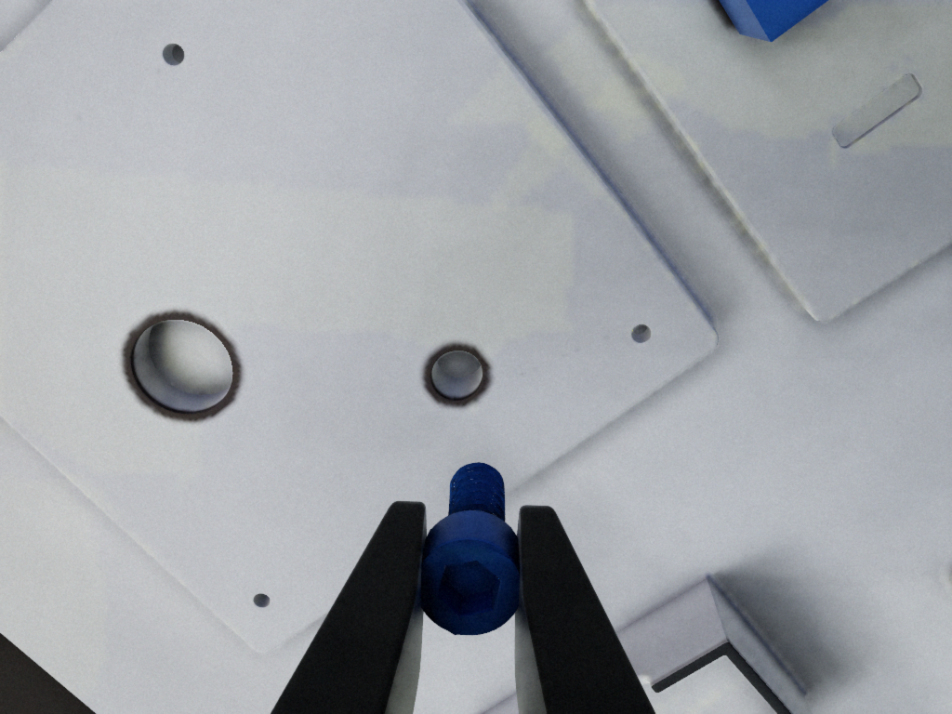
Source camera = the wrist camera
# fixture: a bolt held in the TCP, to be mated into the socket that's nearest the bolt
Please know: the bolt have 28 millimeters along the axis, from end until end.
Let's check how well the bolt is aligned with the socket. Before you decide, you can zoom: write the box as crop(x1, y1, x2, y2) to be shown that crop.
crop(270, 284, 700, 714)
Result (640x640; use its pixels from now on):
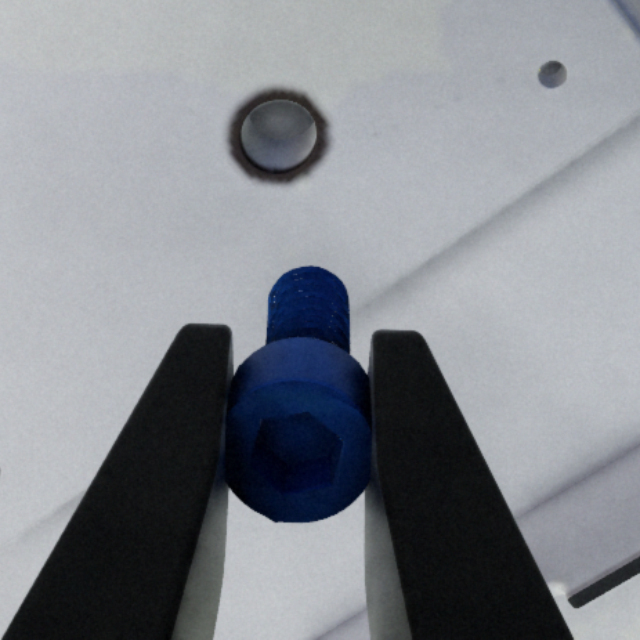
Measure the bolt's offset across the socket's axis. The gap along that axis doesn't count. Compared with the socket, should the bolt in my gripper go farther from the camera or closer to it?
It should go closer to the camera.
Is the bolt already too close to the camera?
No
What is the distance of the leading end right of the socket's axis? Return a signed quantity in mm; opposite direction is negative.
5.1
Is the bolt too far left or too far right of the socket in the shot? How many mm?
Right, 5.1 mm
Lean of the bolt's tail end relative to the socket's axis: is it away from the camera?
no
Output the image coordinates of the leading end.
(309, 301)
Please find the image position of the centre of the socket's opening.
(278, 137)
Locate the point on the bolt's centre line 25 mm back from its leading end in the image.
(299, 433)
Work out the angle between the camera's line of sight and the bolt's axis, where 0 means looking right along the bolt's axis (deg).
24.6 degrees
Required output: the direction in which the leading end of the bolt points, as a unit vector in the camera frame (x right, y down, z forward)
[0.03, -0.29, 0.96]
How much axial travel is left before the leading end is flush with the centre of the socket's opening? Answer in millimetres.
33.4 mm
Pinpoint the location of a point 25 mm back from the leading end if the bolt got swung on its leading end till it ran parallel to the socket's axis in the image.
(297, 458)
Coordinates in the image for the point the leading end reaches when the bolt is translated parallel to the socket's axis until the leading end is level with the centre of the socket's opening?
(319, 160)
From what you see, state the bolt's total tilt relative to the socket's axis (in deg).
5.5 degrees
